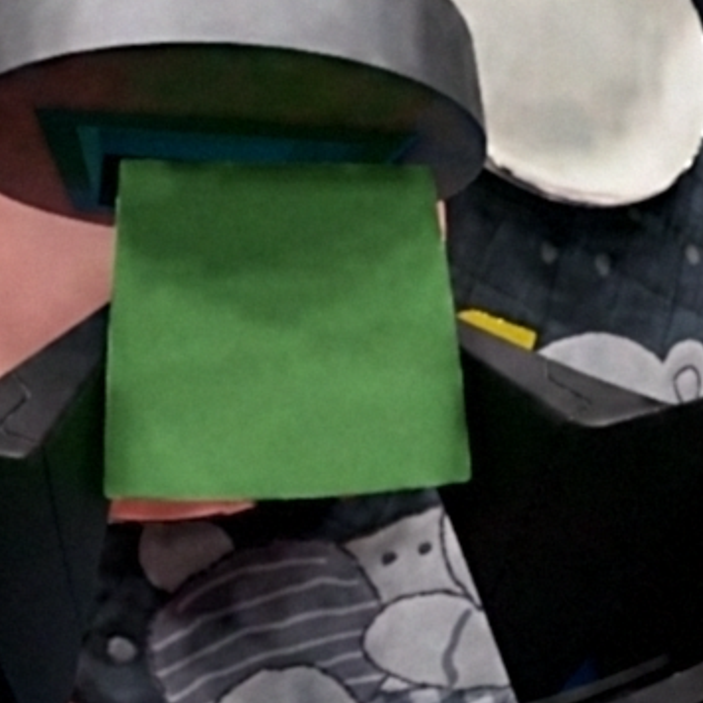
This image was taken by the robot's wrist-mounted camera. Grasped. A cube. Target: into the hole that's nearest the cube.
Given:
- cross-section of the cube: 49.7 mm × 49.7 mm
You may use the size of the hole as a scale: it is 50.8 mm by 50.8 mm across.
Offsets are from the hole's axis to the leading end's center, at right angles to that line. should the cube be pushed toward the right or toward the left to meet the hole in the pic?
toward the left

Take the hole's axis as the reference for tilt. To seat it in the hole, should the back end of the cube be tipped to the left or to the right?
left

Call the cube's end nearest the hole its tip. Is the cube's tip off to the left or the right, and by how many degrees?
The left, 2°

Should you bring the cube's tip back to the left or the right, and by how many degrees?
The right, 2°

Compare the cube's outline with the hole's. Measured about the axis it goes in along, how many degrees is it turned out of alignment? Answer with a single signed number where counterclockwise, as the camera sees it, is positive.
+3 degrees

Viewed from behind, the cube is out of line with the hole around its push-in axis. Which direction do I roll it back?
Clockwise

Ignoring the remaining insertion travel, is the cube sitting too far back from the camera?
No.

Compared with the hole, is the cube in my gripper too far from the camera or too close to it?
It's too close to the camera.

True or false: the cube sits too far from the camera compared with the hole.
False

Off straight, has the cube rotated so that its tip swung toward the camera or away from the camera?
Away from the camera

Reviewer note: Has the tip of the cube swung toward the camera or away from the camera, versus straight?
The tip has swung 9° away from the camera.

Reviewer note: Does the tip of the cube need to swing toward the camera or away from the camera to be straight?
The tip needs to swing 9° toward the camera.
